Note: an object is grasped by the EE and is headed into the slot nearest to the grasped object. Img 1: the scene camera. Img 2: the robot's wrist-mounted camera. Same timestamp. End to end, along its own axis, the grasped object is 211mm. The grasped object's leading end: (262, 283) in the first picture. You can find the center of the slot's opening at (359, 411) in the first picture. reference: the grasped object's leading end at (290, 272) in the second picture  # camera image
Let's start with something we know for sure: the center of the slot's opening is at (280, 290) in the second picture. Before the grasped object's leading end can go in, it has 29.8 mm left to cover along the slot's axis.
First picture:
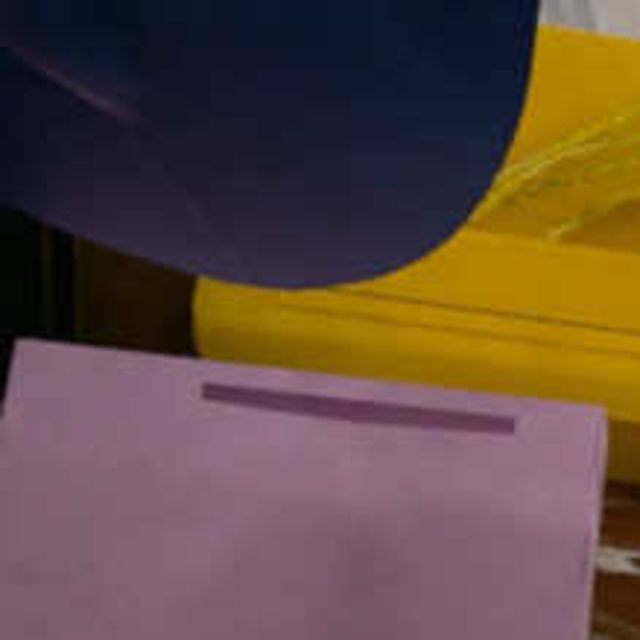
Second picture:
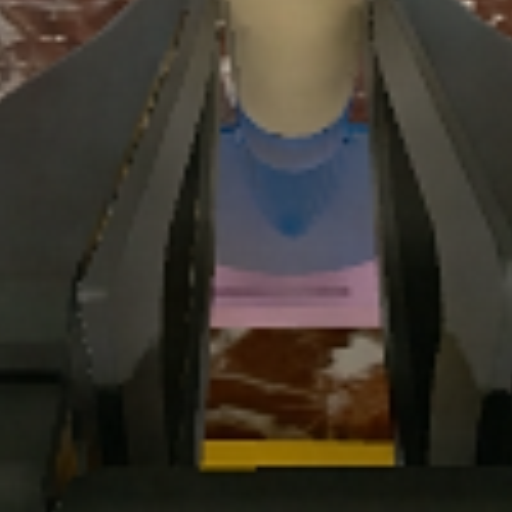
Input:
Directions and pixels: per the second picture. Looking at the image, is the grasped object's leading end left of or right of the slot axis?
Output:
right

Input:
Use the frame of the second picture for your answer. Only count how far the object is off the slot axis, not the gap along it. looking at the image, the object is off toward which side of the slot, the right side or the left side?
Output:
the right side

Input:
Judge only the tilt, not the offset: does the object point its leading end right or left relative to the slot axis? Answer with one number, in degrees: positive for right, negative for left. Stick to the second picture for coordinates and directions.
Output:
-1.0

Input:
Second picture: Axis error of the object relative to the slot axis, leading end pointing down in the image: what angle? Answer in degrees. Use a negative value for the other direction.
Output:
-2.2

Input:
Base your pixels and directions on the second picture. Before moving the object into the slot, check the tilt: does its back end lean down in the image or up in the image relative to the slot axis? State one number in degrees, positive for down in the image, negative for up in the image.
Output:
2.2

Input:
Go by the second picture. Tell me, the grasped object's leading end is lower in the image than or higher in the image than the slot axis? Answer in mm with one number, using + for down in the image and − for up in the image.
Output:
4.0

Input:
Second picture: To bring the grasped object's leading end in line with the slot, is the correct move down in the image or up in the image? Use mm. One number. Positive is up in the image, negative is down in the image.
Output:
4.0
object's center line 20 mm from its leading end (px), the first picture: (180, 177)
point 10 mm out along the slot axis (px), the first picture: (339, 388)
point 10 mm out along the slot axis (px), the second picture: (279, 278)
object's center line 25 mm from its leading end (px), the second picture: (291, 242)
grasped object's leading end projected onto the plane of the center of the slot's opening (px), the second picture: (292, 307)
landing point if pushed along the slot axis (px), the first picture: (338, 375)

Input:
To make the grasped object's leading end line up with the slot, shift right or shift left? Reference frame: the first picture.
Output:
right
